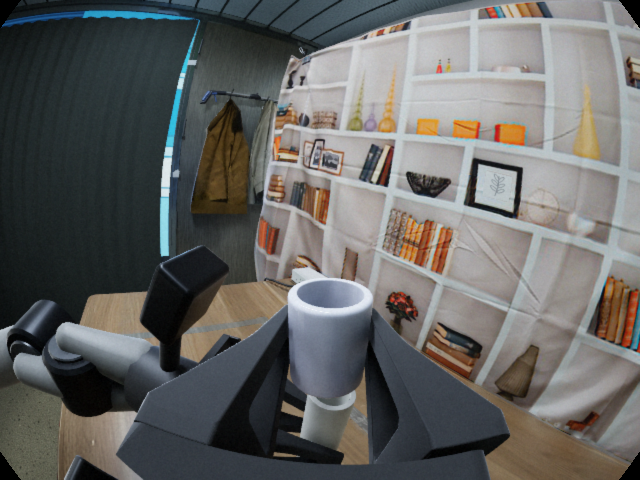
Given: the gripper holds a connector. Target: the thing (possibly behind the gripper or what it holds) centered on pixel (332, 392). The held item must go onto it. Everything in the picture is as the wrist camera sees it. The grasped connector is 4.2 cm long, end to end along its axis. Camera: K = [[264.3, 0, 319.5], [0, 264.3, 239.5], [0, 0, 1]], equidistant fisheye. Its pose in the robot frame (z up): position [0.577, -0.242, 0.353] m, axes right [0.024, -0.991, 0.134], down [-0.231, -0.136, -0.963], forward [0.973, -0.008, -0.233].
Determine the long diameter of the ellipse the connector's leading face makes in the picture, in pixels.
72 px
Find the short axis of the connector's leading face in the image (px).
47 px
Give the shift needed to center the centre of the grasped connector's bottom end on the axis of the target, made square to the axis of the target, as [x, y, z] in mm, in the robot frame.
[9.2, -6.4, 0.0]
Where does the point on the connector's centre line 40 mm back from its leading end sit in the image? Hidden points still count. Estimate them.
(330, 297)
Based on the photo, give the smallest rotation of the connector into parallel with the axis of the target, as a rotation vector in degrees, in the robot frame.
[6, 0, 0]
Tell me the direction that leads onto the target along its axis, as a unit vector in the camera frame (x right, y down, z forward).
[-0.13, 0.96, 0.23]
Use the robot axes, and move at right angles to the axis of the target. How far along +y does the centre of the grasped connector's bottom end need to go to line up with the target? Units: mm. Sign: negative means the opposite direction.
-6.4
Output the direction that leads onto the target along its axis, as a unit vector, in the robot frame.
[0.00, 0.00, -1.00]
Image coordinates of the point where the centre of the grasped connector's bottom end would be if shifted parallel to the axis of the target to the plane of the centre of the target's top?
(320, 403)
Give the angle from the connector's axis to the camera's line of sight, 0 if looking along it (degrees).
48°
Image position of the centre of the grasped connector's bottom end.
(326, 373)
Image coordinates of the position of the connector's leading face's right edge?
(362, 377)
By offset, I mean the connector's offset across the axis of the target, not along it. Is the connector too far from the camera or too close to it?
Too close to the camera, by 10.1 mm.
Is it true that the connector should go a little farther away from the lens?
Yes
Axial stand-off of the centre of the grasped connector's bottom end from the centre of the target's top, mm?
21.9 mm
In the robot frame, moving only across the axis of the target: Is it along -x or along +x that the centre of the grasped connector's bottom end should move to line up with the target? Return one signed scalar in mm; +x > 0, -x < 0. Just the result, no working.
9.2
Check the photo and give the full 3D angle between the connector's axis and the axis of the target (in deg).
6°
